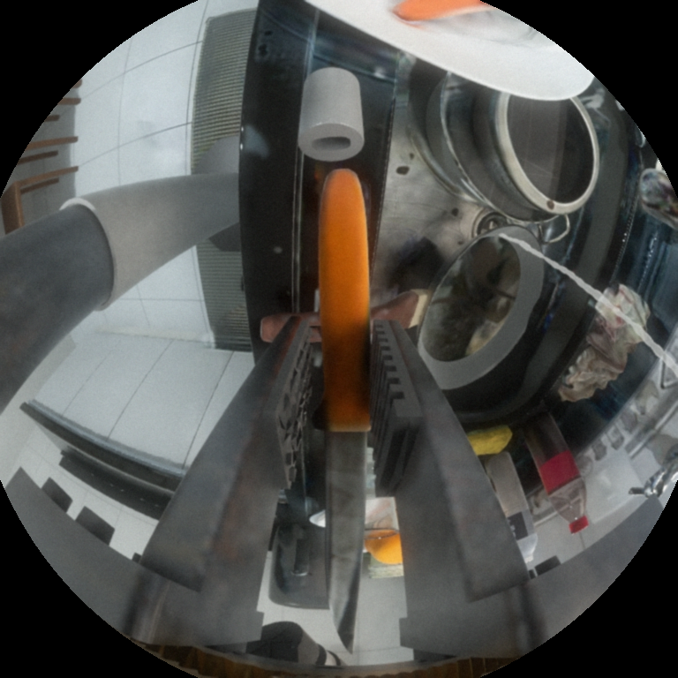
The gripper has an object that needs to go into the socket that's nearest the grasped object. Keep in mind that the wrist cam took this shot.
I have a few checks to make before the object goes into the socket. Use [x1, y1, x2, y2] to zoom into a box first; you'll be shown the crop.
[230, 90, 450, 310]
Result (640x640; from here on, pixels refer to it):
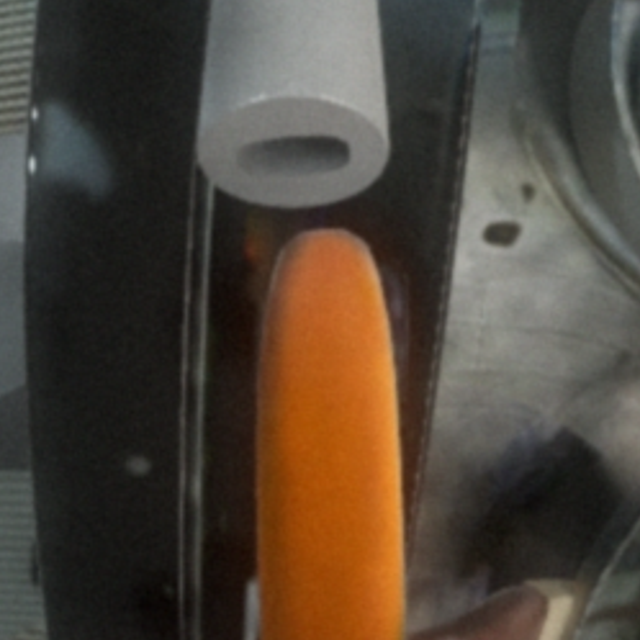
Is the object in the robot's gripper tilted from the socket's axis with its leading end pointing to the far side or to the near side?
Far side
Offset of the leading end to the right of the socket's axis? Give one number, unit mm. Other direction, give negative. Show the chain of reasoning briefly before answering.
Leading end at [324, 241], socket at [293, 156]
Gap along the axis ≈ 17.5 mm
Pushed straight in, it lands at [323, 157]
Its miss has a component of 30.1 px right
Scale that way ≈ 6.43 px/mm
Offset = 30.1 / 6.43 = 4.7 mm
Answer: 4.7
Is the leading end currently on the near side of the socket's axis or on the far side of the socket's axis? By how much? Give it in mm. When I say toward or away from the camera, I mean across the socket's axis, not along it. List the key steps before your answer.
Leading end at [324, 241], socket at [293, 156]
Gap along the axis ≈ 17.5 mm
Pushed straight in, it lands at [323, 157]
Its miss has a component of 0.6 px to the far side
Scale that way ≈ 3.76 px/mm
Offset = 0.6 / 3.76 = 0.2 mm
Answer: Far side, 0.2 mm
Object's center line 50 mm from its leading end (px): [332, 530]
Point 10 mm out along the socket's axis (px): [292, 203]
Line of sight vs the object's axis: 40°
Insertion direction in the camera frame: [-0.01, -1.00, -0.07]
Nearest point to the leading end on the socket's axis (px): [292, 241]
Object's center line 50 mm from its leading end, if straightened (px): [329, 565]
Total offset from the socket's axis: 4.7 mm
